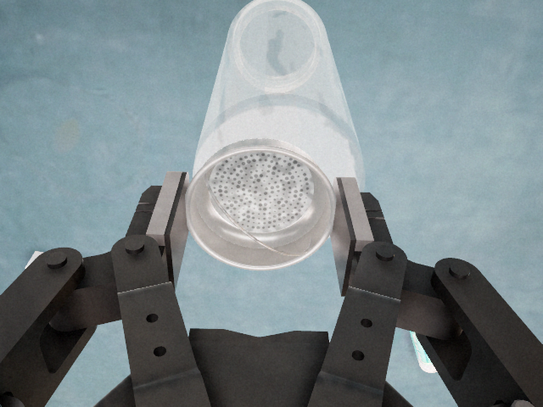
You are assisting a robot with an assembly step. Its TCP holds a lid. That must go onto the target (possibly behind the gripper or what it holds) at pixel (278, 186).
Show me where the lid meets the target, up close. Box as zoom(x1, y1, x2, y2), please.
zoom(60, 0, 390, 330)
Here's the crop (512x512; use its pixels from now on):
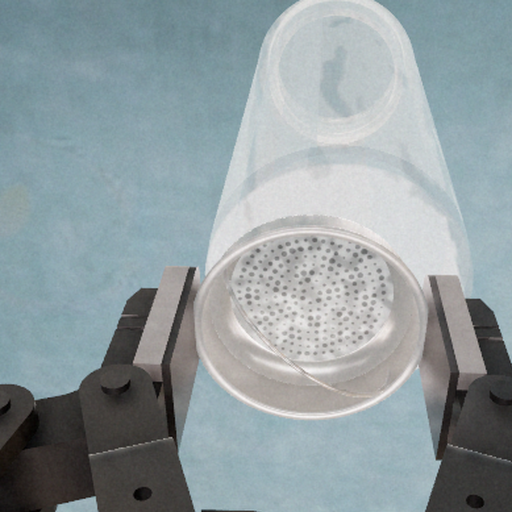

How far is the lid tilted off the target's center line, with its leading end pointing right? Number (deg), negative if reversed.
-1

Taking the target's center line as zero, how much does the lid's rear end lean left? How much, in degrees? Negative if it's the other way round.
-1

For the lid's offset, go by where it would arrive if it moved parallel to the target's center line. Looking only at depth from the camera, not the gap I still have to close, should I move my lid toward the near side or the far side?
Toward the far side.
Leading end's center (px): (311, 294)
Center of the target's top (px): (338, 289)
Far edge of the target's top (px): (336, 391)
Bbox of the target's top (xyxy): [204, 162, 473, 391]
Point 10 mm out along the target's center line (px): (339, 312)
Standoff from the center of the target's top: 9.6 mm
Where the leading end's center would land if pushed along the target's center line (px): (312, 273)
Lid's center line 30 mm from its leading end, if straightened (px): (308, 377)
